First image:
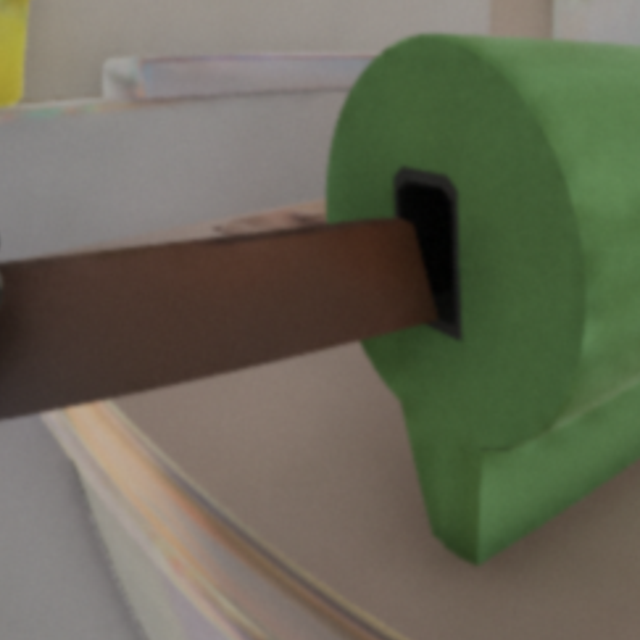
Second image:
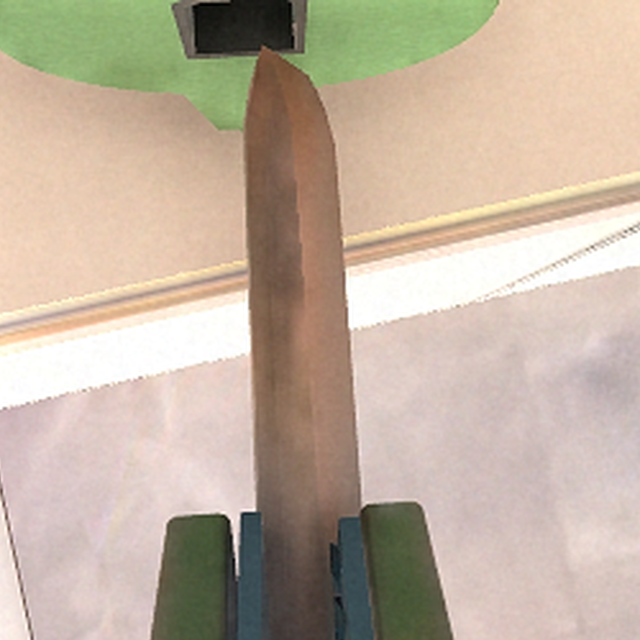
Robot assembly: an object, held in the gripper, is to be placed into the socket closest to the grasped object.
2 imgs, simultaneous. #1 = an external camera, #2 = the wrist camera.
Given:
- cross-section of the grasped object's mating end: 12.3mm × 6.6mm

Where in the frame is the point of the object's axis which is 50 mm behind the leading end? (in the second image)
[311, 549]
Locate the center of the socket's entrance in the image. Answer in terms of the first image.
[425, 251]
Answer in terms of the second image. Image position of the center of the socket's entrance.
[242, 28]
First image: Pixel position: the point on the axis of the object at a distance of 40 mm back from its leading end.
[67, 333]
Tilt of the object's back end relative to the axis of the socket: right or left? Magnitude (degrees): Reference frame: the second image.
Left, 0.4°
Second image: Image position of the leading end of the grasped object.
[284, 59]
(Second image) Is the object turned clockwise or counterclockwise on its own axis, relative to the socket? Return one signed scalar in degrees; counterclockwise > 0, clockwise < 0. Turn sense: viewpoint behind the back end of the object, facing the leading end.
24.6
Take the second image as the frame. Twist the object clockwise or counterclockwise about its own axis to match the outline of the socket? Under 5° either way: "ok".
Clockwise
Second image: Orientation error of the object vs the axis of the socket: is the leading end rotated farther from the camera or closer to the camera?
Farther
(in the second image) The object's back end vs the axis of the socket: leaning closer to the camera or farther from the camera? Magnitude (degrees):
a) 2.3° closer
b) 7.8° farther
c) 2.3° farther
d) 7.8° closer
a
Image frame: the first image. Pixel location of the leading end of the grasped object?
[424, 268]
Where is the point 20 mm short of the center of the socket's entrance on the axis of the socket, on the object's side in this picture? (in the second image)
[254, 225]
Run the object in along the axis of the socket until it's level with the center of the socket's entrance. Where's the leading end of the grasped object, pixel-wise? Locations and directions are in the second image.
[283, 27]
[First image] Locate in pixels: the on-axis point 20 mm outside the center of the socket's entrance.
[276, 284]
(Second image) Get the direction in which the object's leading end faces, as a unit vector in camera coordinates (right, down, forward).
[-0.05, -1.00, 0.02]
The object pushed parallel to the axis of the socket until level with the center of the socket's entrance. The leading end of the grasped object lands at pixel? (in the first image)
[446, 262]
